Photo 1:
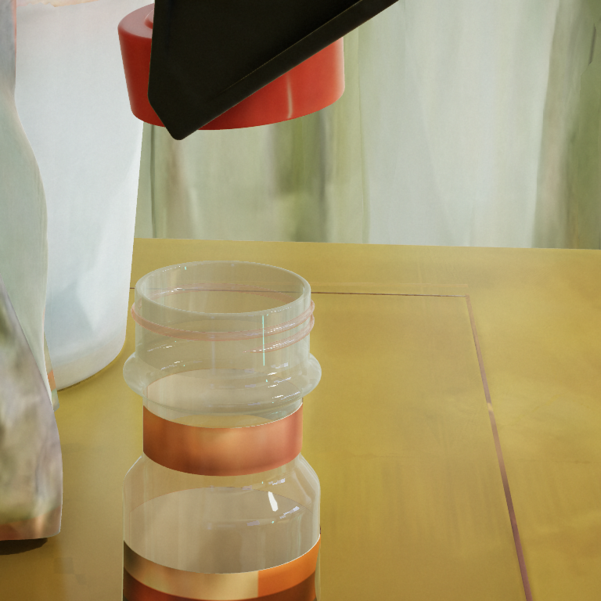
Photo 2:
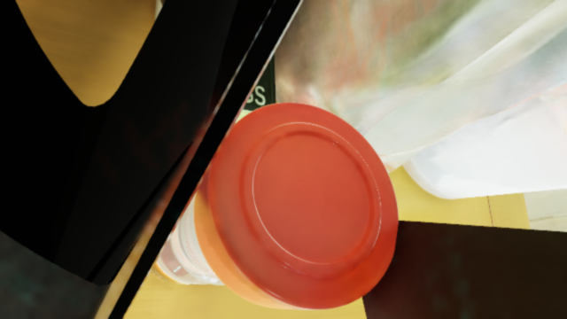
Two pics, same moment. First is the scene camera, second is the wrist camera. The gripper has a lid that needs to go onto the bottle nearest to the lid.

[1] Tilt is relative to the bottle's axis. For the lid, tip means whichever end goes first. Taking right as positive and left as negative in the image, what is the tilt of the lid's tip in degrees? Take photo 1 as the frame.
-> 6°
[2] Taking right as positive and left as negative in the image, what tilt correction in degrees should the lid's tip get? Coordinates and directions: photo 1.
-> -6°
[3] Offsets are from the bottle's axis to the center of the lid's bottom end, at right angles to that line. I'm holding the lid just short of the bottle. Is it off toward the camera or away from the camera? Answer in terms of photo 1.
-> It's off toward the camera.
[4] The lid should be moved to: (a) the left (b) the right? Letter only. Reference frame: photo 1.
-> a
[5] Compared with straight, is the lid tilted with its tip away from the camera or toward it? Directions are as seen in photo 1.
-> It's tilted with its tip away from the camera.
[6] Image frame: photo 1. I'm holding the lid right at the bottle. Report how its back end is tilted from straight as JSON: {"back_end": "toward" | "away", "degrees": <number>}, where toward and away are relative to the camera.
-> {"back_end": "toward", "degrees": 3}
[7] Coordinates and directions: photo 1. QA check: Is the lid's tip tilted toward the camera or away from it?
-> The tip is tilted 3° away from the camera.
